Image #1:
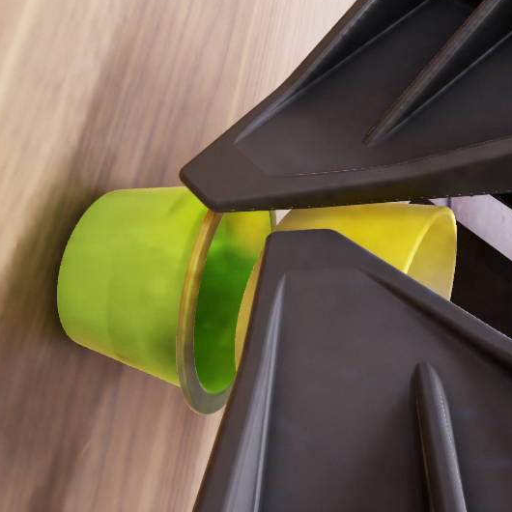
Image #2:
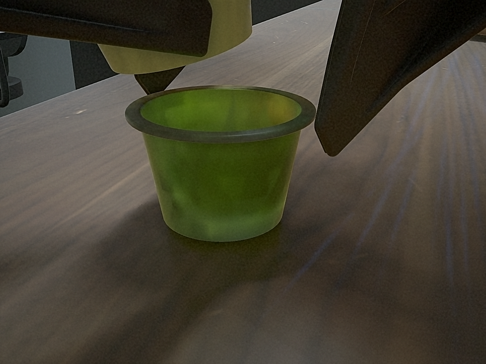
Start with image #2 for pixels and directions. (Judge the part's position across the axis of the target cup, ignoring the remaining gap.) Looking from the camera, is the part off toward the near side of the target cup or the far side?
Far side

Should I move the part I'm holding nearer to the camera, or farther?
I should move it nearer.

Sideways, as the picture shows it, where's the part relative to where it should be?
Too far left

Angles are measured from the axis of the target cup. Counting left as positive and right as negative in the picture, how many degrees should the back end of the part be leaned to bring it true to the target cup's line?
-13°

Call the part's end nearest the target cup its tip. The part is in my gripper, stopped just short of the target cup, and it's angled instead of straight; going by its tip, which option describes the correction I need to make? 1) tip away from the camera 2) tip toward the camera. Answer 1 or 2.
2

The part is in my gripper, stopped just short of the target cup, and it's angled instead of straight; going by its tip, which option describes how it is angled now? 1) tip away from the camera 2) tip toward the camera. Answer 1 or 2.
1

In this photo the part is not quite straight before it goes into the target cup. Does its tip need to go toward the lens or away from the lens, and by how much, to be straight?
Toward the lens, 4°
